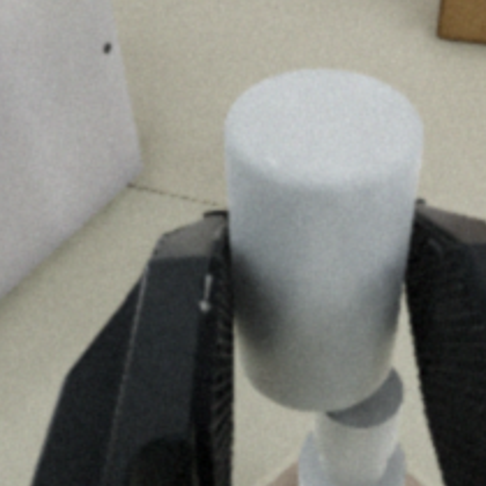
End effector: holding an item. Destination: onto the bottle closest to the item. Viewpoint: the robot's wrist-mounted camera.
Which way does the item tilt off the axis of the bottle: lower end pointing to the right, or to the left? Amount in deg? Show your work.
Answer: Lower end at (315, 345)
30 mm back along its center line: (321, 197)
If it were straight, that would be at (317, 196)
The difference has a component of 3.8 px to the right
At about 7.95 px/mm, that's 3.8 / 7.95 = 0.5 mm
Its top leans asin(0.5 / 30) = 1° that way, so its lower end points to the left
So: 1° left
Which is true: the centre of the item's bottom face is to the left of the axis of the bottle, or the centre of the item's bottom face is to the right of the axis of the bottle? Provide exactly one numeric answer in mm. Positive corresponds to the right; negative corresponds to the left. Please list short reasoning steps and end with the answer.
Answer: Lower end at (315, 345), bottle at (359, 385)
Gap along the axis ≈ 7.5 mm
Pushed straight on, it lands at (314, 375)
Its miss has a component of 44.8 px to the left
Scale that way ≈ 6.25 px/mm
Offset = 44.8 / 6.25 = 7.2 mm
So: -7.2
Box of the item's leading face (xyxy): [237, 288, 393, 414]
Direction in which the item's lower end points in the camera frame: [-0.02, 0.75, 0.66]
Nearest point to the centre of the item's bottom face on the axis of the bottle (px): (361, 356)
